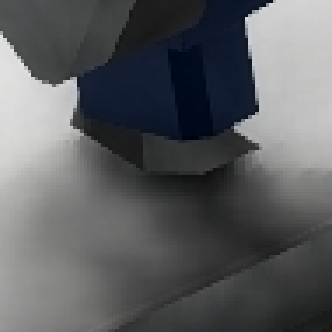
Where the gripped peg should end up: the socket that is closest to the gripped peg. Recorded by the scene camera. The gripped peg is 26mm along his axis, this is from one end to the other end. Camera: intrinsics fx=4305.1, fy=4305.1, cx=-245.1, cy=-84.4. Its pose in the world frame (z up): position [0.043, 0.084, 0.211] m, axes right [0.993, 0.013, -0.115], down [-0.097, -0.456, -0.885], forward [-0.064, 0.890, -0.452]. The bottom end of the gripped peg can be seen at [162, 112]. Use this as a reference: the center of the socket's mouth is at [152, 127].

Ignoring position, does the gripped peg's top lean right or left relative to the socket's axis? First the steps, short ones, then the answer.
Lower end at [162, 112]
10 mm back along its center line: [145, 9]
If it were straight, that would be at [154, 14]
The difference has a component of 8.2 px left
At about 11.34 px/mm, that's 8.2 / 11.34 = 0.7 mm
Its top leans asin(0.7 / 10) = 4° that way, so its lower end points right
Answer: Left
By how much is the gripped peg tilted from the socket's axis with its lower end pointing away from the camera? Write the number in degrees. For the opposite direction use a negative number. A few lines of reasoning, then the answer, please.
Lower end at [162, 112]
10 mm back along its center line: [145, 9]
If it were straight, that would be at [154, 14]
The difference has a component of 6.3 px farther from the camera
At about 5.42 px/mm, that's 6.3 / 5.42 = 1.2 mm
Its top leans asin(1.2 / 10) = 7° that way, so its lower end points closer to the camera
Answer: -7
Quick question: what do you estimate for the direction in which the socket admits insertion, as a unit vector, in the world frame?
[0.00, 0.00, -1.00]
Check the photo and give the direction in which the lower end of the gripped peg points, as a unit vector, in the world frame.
[0.07, -0.12, -0.99]
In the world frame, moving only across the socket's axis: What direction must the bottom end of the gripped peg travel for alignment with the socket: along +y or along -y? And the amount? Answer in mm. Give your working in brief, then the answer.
Move right ≈ -0.9 mm, along [1.00, -0.03, 0.00]
Move farther from the camera ≈ 2.0 mm, along [0.03, 1.00, 0.00]
y: -0.9 × -0.03 + 2.0 × 1.0 = 2.0 mm
Answer: 2.0 mm +y
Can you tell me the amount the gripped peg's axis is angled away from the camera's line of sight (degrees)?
67
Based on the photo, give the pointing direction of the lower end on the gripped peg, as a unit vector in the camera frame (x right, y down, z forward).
[0.18, 0.92, 0.34]
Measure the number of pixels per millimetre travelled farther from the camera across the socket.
5.6
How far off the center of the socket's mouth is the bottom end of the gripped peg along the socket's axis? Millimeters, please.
2.7 mm
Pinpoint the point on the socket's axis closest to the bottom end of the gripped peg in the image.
[150, 101]
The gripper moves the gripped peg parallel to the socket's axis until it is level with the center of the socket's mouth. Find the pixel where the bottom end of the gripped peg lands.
[164, 137]
